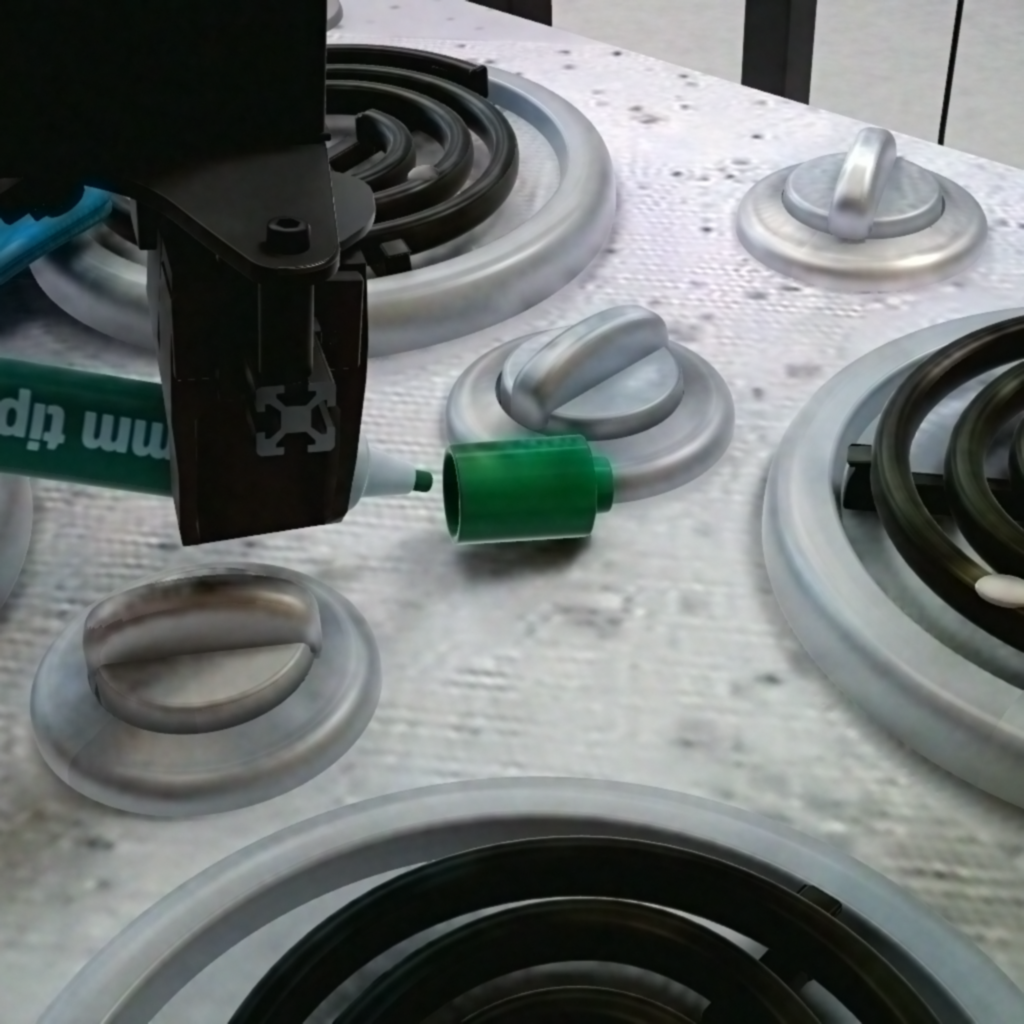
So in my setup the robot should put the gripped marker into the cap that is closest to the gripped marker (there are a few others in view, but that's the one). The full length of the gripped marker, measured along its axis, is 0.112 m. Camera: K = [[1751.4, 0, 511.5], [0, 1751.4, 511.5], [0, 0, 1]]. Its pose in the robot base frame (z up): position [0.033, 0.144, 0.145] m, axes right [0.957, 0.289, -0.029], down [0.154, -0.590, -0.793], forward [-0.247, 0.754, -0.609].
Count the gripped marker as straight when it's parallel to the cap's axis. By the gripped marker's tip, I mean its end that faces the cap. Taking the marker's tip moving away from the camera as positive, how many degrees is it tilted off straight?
13.1°
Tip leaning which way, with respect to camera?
Away from the camera.
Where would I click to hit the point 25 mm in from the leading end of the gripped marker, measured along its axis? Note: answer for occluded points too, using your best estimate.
(289, 460)
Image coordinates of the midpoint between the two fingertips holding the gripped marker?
(245, 486)
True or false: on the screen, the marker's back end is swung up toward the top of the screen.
True
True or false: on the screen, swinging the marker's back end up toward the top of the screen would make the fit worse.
True
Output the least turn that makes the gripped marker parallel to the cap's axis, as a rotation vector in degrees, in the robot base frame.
[8, -15, -3]
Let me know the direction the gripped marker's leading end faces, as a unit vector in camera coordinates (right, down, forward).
[0.90, 0.14, 0.42]
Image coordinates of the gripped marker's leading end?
(430, 482)
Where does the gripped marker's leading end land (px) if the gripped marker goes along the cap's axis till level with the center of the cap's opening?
(448, 481)
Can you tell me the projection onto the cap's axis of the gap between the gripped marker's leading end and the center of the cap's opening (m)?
0.0032
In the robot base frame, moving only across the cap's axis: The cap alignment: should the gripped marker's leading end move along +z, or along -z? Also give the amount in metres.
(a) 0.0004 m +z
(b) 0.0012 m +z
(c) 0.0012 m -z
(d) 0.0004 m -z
c
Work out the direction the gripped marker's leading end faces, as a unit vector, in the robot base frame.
[0.78, 0.49, -0.39]
